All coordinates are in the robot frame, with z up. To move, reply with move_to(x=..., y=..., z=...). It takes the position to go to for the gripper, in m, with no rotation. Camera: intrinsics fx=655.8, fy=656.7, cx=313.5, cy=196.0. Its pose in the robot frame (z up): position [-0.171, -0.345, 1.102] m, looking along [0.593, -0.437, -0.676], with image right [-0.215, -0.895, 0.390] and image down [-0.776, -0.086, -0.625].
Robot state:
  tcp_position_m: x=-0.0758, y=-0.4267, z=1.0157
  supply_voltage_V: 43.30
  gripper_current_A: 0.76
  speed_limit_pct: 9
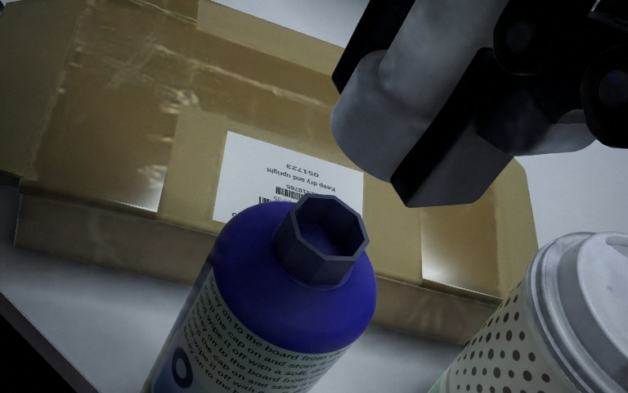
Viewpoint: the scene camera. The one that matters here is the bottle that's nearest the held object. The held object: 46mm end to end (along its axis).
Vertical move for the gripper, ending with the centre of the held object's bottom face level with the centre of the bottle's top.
move_to(x=-0.0758, y=-0.4267, z=0.9804)
